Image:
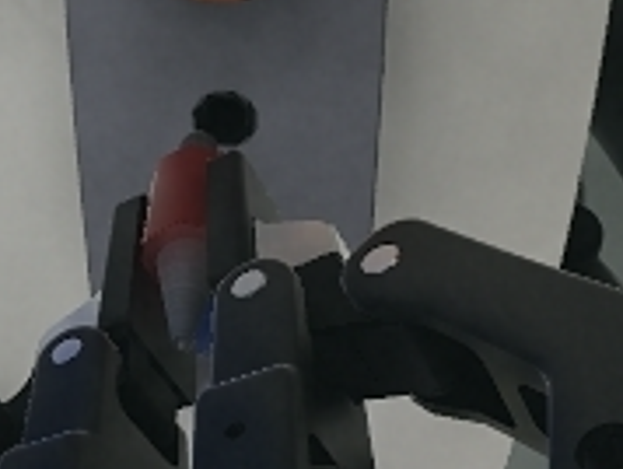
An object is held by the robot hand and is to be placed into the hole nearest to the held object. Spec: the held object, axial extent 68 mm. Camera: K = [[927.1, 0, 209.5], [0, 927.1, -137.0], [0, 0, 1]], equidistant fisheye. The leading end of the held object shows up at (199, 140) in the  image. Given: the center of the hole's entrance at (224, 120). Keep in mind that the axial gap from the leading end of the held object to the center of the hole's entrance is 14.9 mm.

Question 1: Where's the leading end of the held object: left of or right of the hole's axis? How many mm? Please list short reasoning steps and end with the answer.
Leading end at (199, 140), hole at (224, 120)
Gap along the axis ≈ 14.9 mm
Pushed straight in, it lands at (206, 107)
Its miss has a component of 20.3 px left
Scale that way ≈ 4.48 px/mm
Offset = 20.3 / 4.48 = 4.5 mm
Answer: Left, 4.5 mm
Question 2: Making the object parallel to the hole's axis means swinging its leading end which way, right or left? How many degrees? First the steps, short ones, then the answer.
Leading end at (199, 140)
50 mm back along its center line: (187, 278)
If it were straight, that would be at (169, 289)
The difference has a component of 16.1 px right
At about 6.23 px/mm, that's 16.1 / 6.23 = 2.6 mm
Its back end leans asin(2.6 / 50) = 3° that way, so its leading end points left
Answer: Right, 3°
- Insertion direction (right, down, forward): [0.09, -0.22, 0.97]
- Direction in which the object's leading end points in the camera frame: [0.03, -0.17, 0.98]
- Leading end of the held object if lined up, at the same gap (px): (219, 153)
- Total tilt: 4°
